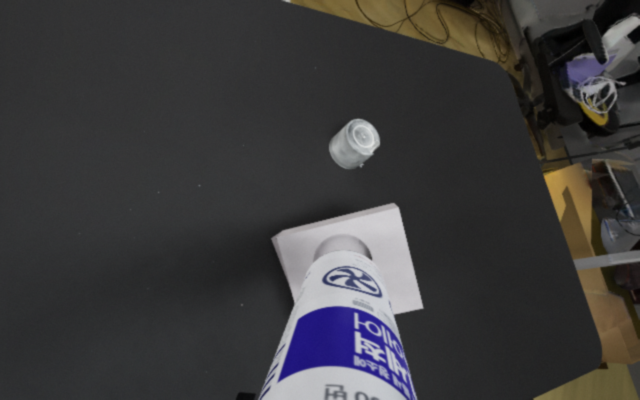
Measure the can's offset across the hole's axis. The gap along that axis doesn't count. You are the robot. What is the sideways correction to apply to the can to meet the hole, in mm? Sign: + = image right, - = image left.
-2.3 mm
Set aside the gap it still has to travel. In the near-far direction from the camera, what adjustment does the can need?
Move it farther from the camera.
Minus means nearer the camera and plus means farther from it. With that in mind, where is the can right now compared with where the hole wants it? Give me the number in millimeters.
-11.2 mm
